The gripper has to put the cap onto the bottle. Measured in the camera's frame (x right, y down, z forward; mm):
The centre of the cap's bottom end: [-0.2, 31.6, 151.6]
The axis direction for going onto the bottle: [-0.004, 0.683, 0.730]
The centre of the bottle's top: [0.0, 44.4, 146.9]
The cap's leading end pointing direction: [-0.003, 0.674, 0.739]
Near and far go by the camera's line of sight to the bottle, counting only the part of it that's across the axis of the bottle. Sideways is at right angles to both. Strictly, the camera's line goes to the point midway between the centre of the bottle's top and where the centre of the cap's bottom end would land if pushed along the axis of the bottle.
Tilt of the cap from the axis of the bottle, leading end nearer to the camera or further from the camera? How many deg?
further, 0.8°

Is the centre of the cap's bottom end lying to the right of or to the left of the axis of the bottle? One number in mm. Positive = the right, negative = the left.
-0.3

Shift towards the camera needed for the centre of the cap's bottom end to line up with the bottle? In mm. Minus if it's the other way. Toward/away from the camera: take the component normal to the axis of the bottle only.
+12.5
